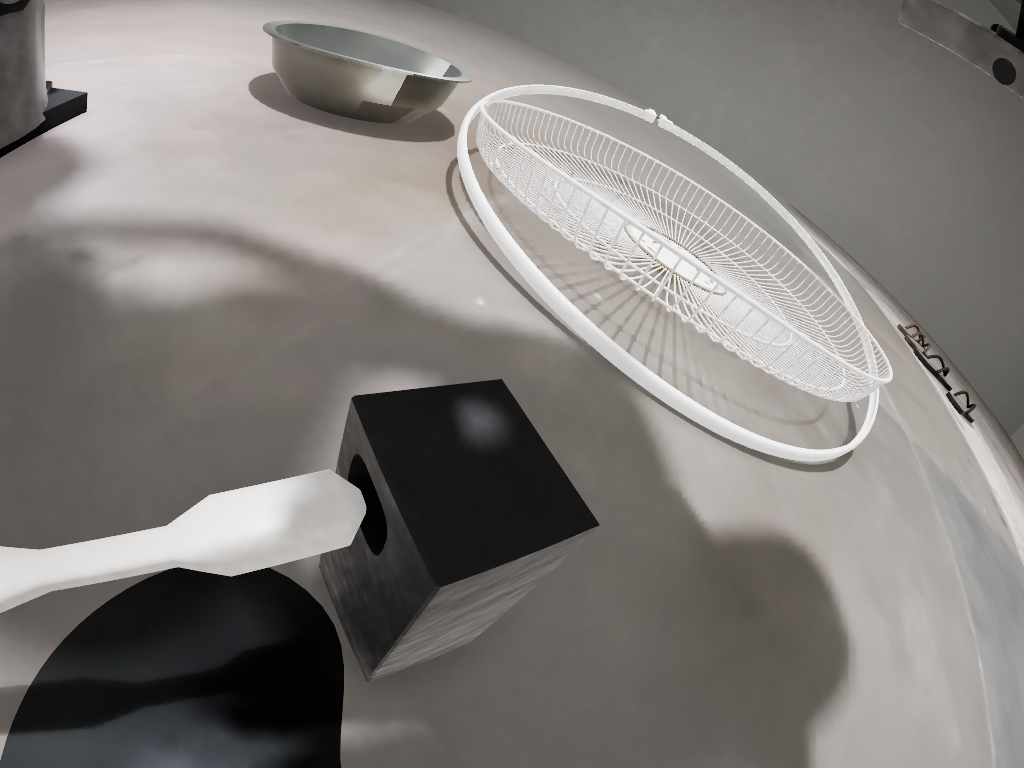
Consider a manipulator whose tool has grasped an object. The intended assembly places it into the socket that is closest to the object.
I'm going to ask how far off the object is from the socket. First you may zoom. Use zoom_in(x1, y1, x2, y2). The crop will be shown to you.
zoom_in(50, 260, 460, 670)
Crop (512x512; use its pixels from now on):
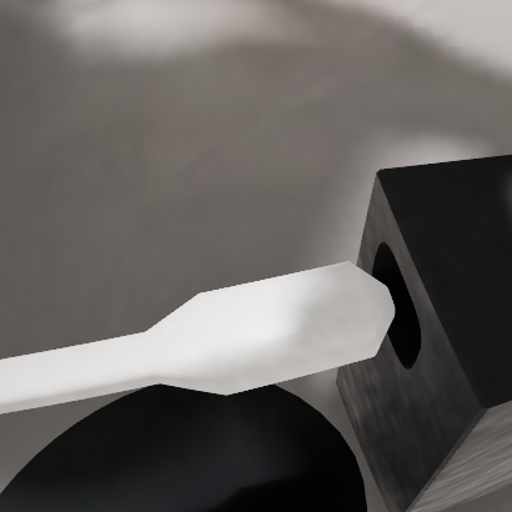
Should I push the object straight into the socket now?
Not yet. Tilt the object's rear end 2 deg toward the top of the picture and 4 deg toward the viewer, pivoting on its leading end. Shift the object 5.6 mm away from the viewer. Then push it straight in.
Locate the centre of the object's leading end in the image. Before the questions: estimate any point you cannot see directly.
(389, 302)
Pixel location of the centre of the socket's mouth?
(394, 306)
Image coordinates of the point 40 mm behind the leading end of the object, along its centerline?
(94, 369)
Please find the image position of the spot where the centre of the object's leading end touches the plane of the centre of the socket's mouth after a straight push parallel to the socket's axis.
(405, 298)
